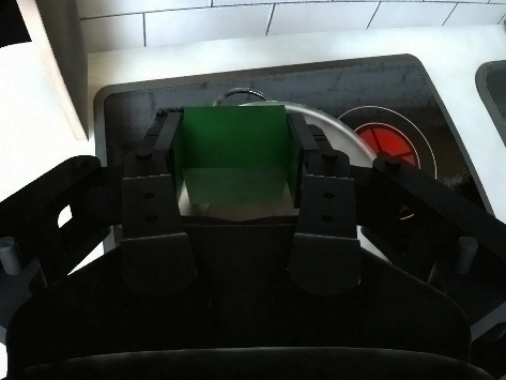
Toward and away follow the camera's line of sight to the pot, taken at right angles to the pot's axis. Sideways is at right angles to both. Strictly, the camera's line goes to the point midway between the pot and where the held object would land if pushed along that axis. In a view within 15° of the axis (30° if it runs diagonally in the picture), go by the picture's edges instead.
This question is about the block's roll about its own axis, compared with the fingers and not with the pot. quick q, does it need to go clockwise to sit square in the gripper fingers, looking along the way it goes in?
yes
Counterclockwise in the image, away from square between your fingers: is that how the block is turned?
Yes
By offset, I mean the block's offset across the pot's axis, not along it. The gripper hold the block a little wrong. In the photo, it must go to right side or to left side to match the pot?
Right side
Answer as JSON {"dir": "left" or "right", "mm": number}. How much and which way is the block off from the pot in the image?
{"dir": "left", "mm": 28.3}
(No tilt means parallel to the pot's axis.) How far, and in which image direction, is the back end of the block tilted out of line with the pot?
6° to the left
